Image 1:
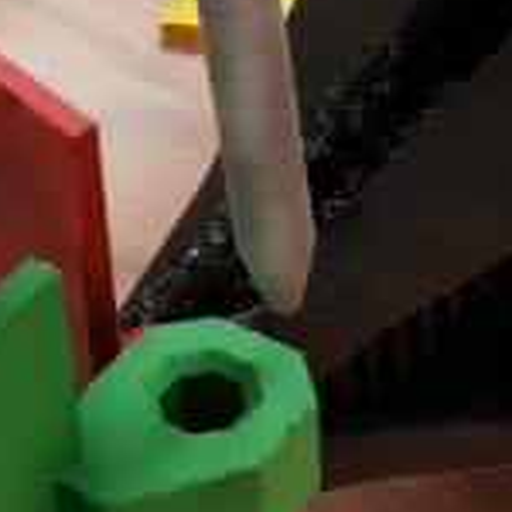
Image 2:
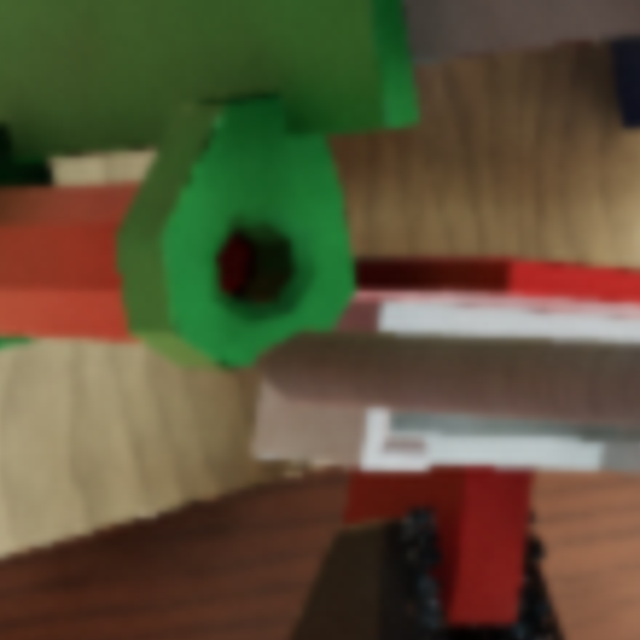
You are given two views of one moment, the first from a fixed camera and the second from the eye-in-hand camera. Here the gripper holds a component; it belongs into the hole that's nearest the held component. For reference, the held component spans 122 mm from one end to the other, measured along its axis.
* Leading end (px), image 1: [285, 308]
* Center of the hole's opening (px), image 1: [201, 391]
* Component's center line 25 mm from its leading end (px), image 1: [241, 21]
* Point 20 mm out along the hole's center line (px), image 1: [187, 187]
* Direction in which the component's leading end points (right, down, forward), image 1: [0.20, 0.85, 0.49]
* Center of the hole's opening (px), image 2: [262, 263]
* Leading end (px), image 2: [264, 364]
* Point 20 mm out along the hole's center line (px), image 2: [373, 263]
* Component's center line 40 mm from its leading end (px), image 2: [580, 380]
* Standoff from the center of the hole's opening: 4.1 mm
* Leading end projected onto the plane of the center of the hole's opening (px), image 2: [242, 363]
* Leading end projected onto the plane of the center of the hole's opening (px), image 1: [286, 347]
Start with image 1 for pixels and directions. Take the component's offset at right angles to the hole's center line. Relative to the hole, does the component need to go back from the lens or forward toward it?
Forward toward the lens, 4.7 mm.
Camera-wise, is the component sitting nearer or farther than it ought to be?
farther
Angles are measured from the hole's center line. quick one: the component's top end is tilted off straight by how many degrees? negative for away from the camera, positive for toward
-6.9°
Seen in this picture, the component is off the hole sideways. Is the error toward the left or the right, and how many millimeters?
Toward the right, 6.8 mm
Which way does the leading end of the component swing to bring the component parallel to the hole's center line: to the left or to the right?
Left
